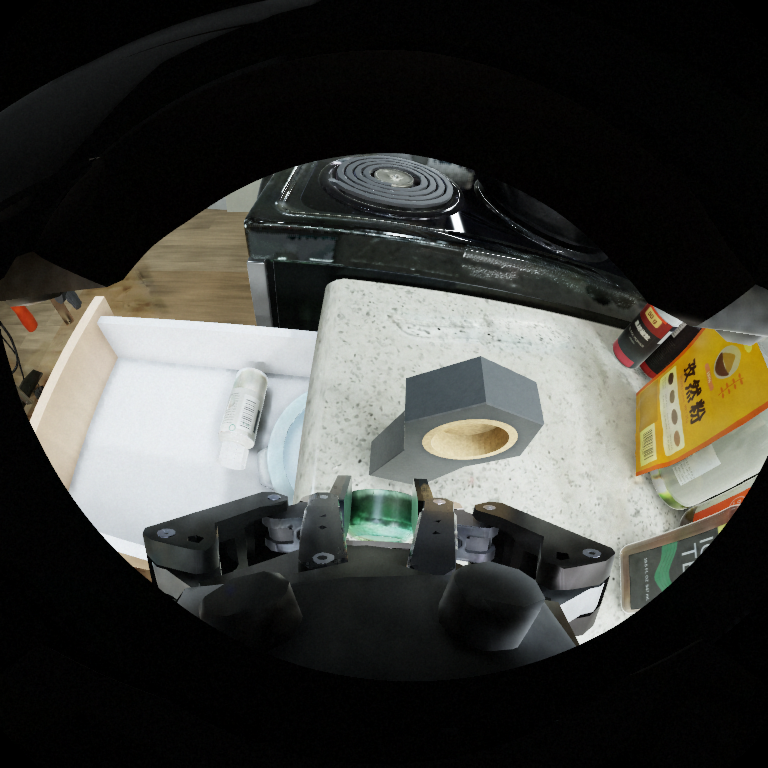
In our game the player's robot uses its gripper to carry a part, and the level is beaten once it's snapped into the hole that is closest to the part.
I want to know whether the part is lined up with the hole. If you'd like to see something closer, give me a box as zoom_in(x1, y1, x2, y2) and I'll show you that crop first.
zoom_in(190, 300, 550, 660)
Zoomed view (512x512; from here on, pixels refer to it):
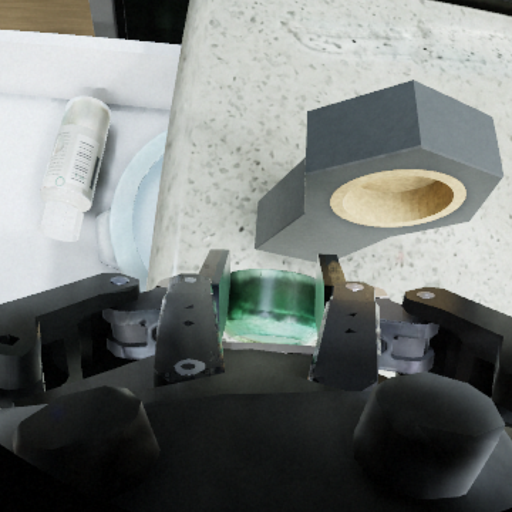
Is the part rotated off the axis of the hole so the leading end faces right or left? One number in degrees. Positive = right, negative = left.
1.0
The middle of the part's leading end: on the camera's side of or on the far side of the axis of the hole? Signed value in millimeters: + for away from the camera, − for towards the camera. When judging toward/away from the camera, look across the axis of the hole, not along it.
17
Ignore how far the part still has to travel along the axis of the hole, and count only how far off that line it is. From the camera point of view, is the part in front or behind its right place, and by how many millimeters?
Behind, 17 mm
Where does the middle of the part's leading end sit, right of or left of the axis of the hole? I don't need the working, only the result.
left
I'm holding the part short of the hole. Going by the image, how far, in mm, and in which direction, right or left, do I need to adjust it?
47 mm, right
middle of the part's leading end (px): (273, 283)
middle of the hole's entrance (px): (398, 201)
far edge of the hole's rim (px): (392, 222)
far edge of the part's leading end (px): (278, 295)
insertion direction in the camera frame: [0.06, -0.83, 0.55]
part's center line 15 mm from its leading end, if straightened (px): (271, 321)
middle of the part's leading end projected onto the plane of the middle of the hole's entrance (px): (277, 219)
